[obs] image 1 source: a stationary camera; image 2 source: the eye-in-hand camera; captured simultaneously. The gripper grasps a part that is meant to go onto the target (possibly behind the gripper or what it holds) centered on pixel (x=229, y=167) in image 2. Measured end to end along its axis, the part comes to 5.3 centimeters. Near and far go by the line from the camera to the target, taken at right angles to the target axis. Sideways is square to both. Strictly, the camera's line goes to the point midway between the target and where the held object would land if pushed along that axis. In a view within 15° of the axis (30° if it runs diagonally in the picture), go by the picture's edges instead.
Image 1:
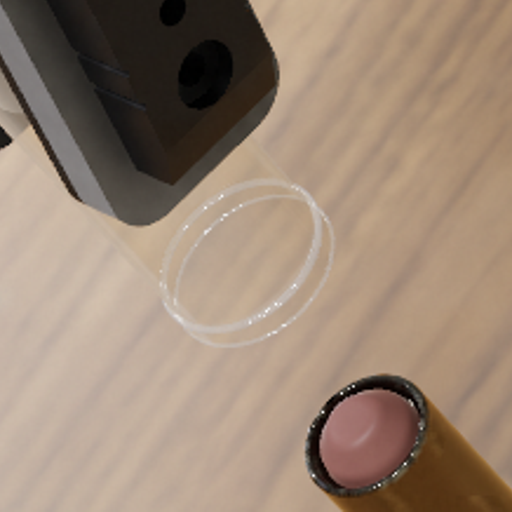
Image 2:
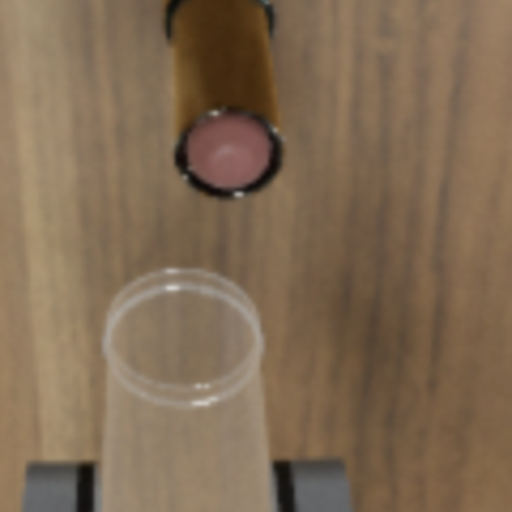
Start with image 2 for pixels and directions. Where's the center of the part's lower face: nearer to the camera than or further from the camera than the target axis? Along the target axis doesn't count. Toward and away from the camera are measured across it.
Further

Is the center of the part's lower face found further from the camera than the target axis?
Yes

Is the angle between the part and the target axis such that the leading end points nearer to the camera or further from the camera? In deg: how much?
1 degree nearer

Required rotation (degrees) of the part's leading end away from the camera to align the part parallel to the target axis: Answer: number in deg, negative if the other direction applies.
+1

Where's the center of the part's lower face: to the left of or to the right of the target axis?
Left

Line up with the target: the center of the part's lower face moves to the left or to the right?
Right

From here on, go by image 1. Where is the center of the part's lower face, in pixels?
[254, 271]

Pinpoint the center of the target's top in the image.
[351, 419]

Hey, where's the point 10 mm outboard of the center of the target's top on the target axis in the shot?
[306, 372]

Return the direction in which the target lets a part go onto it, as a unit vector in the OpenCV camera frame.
[0.41, 0.57, 0.71]

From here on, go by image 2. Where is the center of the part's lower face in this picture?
[182, 329]

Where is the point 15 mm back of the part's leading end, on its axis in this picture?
[184, 421]

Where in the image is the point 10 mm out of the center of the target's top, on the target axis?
[233, 209]

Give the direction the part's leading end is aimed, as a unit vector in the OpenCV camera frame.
[0.06, -0.49, 0.87]

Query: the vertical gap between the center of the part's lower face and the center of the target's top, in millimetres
32

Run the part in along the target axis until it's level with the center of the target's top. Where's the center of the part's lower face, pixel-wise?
[179, 177]

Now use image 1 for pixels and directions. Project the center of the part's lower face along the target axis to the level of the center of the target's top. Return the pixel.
[403, 429]
